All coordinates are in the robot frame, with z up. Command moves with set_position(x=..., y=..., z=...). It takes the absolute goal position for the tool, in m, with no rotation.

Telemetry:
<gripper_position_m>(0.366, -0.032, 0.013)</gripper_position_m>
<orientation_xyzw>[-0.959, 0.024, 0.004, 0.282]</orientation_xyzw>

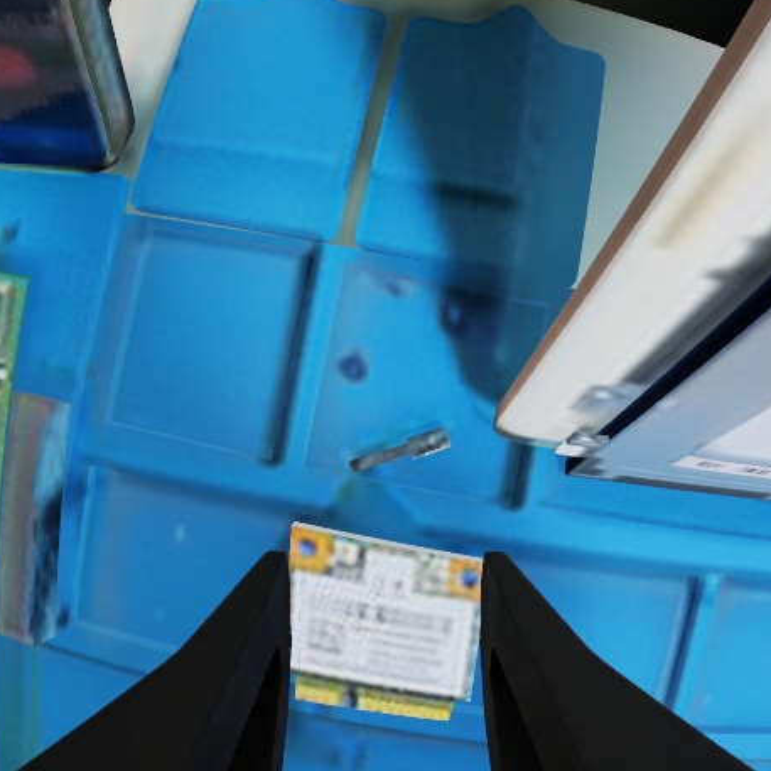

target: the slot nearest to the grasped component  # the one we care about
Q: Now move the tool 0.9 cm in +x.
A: set_position(x=0.375, y=-0.032, z=0.013)
